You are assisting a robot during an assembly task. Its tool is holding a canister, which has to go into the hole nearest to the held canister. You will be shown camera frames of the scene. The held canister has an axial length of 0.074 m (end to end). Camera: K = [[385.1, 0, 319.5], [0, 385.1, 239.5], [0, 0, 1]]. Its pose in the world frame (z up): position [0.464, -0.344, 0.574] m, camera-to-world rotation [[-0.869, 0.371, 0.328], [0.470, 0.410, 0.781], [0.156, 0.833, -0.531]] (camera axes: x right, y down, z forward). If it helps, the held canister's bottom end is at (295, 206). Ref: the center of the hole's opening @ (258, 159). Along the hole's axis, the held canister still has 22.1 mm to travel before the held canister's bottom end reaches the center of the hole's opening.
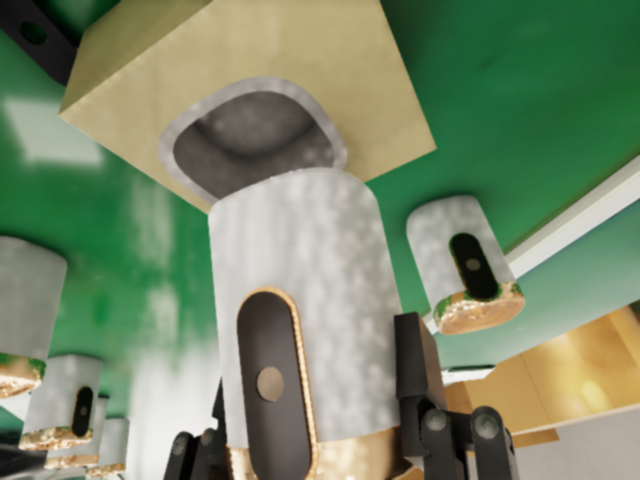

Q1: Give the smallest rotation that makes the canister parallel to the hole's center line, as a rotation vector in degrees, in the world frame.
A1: [14, -7, 0]
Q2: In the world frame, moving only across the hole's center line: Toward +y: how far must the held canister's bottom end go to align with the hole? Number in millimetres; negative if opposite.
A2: -5.6
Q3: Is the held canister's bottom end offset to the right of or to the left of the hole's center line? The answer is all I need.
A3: Right
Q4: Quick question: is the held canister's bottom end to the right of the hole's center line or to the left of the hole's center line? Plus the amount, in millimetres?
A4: Right, 10.5 mm
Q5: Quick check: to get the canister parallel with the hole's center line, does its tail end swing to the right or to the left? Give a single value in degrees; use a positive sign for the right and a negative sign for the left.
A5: -1
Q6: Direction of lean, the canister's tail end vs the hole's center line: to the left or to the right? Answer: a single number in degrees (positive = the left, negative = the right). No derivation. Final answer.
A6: -1
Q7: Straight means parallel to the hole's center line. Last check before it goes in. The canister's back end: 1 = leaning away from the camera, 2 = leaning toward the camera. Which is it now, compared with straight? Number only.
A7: 1
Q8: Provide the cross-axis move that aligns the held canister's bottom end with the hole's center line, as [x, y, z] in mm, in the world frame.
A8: [9.0, -5.6, 0.0]
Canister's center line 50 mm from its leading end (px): (321, 367)
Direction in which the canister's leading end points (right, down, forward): [-0.16, -0.94, 0.29]
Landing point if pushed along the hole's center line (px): (288, 157)
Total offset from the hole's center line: 10.6 mm
